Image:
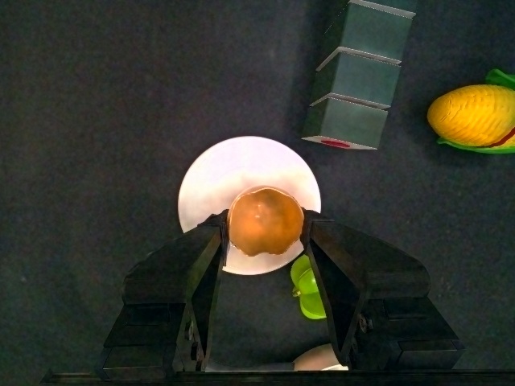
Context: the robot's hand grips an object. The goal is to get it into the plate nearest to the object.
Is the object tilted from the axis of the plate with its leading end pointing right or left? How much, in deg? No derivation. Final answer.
4 degrees left
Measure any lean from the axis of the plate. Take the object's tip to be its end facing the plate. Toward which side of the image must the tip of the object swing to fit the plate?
Right
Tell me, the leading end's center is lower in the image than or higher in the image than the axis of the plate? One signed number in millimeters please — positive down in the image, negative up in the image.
-5
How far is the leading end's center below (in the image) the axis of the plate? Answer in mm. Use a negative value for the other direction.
-5
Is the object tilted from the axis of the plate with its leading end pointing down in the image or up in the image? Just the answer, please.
up
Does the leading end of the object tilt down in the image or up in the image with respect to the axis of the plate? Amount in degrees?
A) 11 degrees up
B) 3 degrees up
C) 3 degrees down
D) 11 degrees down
A
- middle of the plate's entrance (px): (250, 209)
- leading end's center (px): (258, 203)
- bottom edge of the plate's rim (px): (250, 268)
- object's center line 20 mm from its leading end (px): (263, 217)
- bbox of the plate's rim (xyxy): [184, 144, 312, 268]
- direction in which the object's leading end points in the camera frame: [-0.16, -0.37, 0.92]
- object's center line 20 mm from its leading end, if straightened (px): (260, 212)
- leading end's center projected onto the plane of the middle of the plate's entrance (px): (257, 201)
